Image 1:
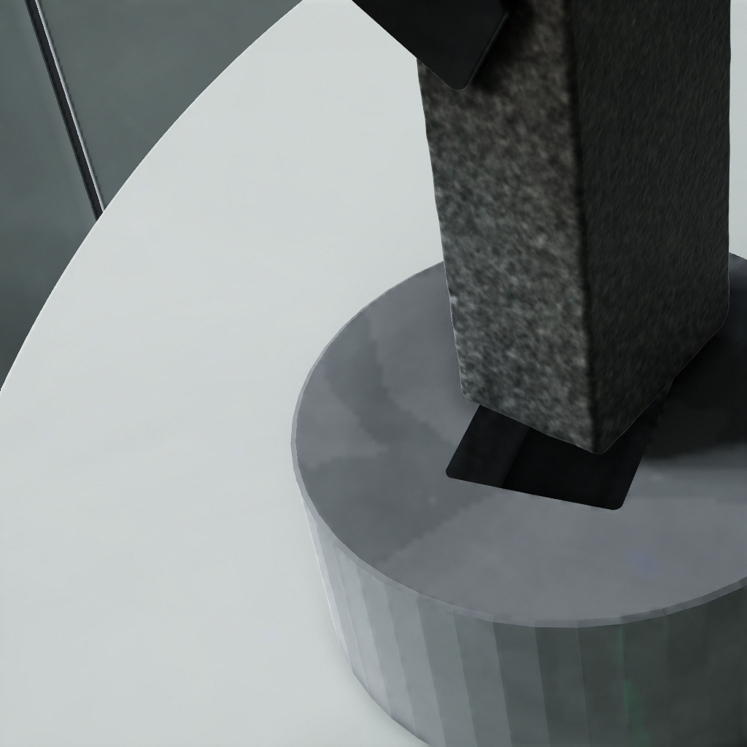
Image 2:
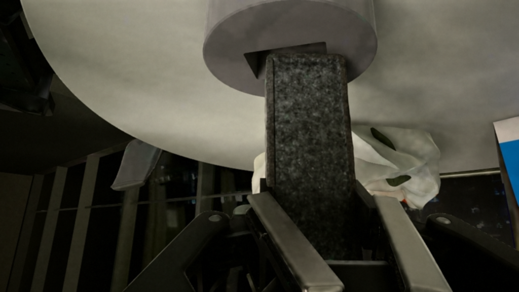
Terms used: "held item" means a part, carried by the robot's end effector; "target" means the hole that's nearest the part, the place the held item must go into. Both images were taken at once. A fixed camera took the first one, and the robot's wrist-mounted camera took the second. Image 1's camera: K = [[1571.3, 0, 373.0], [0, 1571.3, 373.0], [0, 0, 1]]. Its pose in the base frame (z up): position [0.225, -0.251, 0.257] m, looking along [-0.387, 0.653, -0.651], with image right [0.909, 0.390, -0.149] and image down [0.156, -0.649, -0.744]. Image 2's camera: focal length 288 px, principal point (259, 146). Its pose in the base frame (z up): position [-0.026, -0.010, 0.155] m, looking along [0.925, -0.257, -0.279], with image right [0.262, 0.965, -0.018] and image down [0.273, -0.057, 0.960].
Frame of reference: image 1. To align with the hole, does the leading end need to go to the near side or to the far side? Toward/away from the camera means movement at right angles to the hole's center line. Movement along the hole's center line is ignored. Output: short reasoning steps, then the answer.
Image 1: leading end at (597, 364), hole at (572, 400)
Image 2: leading end at (301, 65), hole at (287, 62)
Let g be the gap along the axis, d the offset away from image 1's camera, and s the offset to the right in image 1
s ≈ 5.5 mm
In image 1 it looks 6.6 mm out along the axis: 0.74 g + 0.68 d - 0.01 s = 6.6
In image 2 it looks 2.4 mm out along the axis: 0.85 g - 0.27 d + 0.46 s = 2.4
Solving: g = 2.2 mm, d = 7.4 mm
Final answer: near side
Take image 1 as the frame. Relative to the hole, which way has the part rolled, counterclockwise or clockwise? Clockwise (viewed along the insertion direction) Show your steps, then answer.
Across its leading end, its midline runs from (532, 339) to (667, 391)
Matched to the hole, that would run from (522, 352) to (676, 377)
So it's rolled about 16° clockwise
Final answer: clockwise
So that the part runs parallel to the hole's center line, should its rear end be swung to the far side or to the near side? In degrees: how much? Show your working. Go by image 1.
If it were straight, the part would be seen about 49° from end-on
It's seen about 49° from end-on
Its rear end leans 49 - 49 = 0°
Final answer: 0°
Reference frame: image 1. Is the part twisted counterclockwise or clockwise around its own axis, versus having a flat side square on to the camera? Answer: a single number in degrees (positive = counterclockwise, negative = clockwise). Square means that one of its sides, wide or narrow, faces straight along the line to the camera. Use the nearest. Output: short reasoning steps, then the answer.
Across its leading end, its midline runs from (532, 339) to (667, 391)
Square to the camera, that would run from (517, 369) to (678, 359)
So it's rolled about 35° clockwise
Final answer: -35
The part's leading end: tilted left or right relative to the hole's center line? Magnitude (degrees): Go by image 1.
left, 1°
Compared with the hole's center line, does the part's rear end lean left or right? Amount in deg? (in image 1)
right, 1°
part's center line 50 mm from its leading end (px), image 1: (584, 150)
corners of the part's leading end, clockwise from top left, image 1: (465, 404), (594, 279), (727, 326), (601, 462)
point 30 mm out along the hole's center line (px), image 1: (561, 280)
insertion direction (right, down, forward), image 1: [0.15, 0.74, 0.65]
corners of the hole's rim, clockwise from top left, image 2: (242, 53), (326, 41), (328, 71), (257, 79)
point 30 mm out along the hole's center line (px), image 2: (288, 104)
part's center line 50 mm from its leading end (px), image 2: (304, 137)
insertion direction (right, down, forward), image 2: [0.02, -0.96, 0.28]
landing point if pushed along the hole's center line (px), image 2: (301, 63)
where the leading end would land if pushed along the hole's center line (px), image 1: (598, 372)
